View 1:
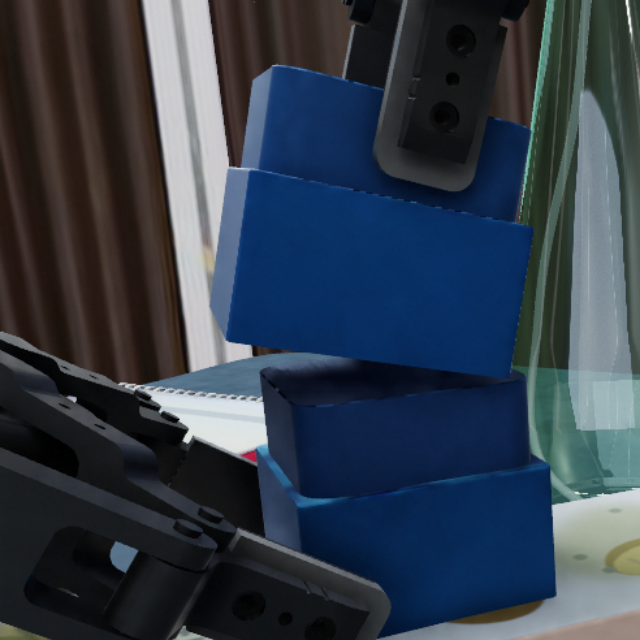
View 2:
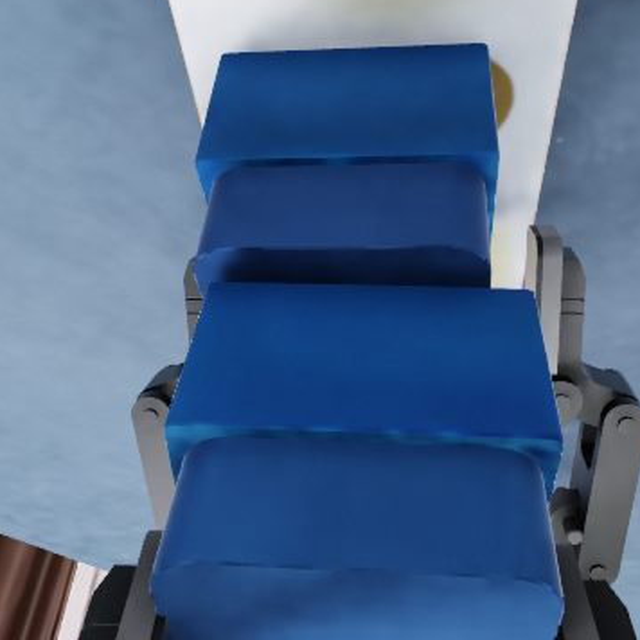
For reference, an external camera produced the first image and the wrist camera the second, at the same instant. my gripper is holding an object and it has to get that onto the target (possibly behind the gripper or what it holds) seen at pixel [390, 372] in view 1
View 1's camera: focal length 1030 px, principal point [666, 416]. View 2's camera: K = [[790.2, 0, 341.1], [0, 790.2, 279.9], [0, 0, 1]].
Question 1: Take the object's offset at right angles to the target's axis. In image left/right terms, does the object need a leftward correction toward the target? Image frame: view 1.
No

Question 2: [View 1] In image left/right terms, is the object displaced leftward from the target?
Yes

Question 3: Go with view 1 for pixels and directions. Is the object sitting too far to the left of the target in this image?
Yes

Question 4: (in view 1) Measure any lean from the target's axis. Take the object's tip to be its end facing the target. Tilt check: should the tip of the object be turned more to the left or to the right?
right

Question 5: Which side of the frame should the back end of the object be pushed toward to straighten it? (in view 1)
Left

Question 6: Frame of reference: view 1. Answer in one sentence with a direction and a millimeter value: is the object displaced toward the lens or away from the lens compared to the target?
It is displaced 6.3 mm toward the lens.

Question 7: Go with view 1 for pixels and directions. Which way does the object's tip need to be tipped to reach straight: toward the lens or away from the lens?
Away from the lens, by 2°.
